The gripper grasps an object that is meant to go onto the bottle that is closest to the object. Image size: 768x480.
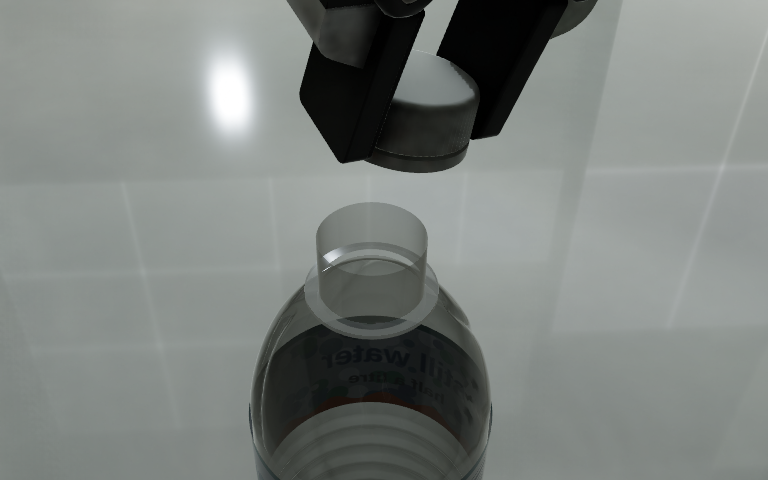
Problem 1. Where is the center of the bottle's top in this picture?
[371, 284]

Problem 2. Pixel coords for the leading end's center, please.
[399, 136]

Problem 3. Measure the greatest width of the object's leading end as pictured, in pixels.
138 px

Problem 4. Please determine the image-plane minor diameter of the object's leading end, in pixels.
65 px

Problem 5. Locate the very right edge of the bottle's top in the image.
[439, 286]

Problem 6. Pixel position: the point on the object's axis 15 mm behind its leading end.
[412, 74]

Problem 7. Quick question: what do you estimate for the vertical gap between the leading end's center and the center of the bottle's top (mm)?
35.8 mm

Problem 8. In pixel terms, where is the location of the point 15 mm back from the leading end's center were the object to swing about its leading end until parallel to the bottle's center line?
[401, 76]

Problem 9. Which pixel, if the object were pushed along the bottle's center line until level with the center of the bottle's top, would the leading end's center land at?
[395, 257]

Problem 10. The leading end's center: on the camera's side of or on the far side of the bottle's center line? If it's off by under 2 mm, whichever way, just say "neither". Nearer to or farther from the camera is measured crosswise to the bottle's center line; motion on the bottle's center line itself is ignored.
Far side

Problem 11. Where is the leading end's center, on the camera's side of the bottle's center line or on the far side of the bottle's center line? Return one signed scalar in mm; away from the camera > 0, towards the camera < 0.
9.9

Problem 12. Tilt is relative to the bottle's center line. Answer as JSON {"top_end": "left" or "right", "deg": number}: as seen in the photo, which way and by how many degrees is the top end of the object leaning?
{"top_end": "right", "deg": 10}

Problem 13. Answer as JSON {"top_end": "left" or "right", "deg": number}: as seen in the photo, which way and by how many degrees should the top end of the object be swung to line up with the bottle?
{"top_end": "left", "deg": 10}

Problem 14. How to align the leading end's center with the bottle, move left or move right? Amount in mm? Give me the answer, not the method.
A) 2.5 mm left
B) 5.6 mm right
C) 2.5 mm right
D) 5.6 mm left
D

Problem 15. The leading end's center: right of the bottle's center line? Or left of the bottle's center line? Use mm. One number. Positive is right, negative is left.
5.6

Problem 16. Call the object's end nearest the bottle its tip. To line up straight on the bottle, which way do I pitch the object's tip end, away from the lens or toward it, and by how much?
Away from the lens, 6°

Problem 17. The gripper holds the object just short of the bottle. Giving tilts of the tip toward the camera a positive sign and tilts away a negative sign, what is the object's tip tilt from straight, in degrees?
+6°
